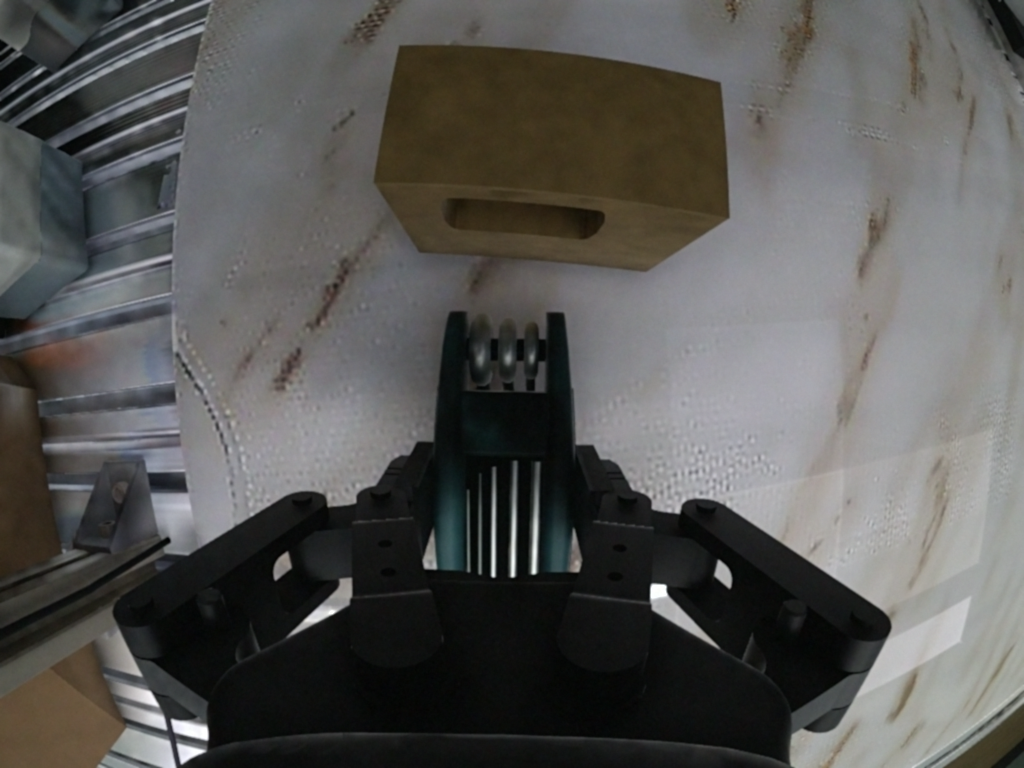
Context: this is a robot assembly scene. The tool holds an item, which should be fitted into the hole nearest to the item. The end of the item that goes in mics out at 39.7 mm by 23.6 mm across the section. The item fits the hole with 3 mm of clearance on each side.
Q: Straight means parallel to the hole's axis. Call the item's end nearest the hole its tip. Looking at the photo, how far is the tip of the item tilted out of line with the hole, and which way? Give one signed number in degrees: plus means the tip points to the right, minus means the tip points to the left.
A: -3°
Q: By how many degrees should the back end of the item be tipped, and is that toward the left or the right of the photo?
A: 3°, toward the left.
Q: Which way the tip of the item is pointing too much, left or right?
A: It points too much to the left.
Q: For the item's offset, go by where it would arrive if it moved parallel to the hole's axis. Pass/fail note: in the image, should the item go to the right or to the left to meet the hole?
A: To the right
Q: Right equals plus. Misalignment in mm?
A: -2.4 mm
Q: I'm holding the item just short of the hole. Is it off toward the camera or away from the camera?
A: It's off away from the camera.
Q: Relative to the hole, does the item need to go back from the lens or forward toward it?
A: Forward toward the lens, 9.3 mm.
